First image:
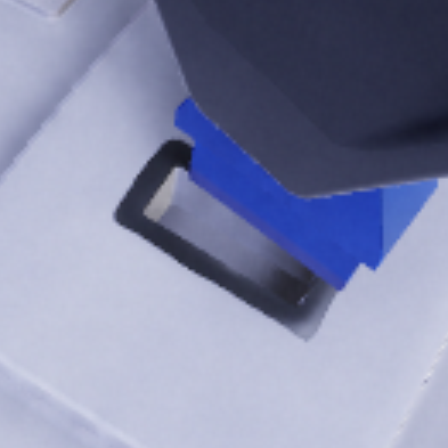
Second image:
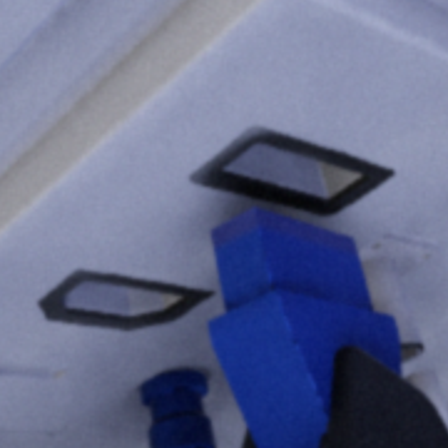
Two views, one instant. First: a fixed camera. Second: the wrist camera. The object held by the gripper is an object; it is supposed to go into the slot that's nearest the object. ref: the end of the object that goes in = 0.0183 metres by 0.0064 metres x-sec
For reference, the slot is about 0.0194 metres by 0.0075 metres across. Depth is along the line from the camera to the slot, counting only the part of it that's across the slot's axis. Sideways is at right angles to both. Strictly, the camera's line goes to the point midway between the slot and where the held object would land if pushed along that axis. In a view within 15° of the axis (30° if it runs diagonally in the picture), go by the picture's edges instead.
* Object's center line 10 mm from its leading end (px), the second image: (305, 322)
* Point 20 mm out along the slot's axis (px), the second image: (341, 340)

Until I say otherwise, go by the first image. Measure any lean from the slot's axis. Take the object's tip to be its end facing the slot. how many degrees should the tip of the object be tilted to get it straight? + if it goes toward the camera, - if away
-3°

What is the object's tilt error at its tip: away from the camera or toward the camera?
The tip is off by 3° toward the camera.
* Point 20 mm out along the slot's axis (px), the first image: (270, 140)
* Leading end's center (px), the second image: (285, 234)
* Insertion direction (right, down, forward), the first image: [-0.06, 0.25, 0.97]
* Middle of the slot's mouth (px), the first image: (236, 233)
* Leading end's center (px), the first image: (282, 211)
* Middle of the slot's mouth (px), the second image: (296, 175)
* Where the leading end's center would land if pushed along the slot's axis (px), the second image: (270, 174)
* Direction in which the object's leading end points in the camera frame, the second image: [-0.17, -0.81, 0.56]
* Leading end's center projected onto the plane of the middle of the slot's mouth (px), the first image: (268, 241)

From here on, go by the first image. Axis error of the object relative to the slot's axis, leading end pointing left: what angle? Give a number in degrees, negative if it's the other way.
-1
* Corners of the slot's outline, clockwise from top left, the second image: (214, 174), (258, 141), (372, 177), (329, 205)

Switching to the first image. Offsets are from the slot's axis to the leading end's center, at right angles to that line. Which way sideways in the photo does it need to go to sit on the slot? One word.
left

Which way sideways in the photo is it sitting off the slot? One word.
right

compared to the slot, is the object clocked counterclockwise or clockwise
clockwise
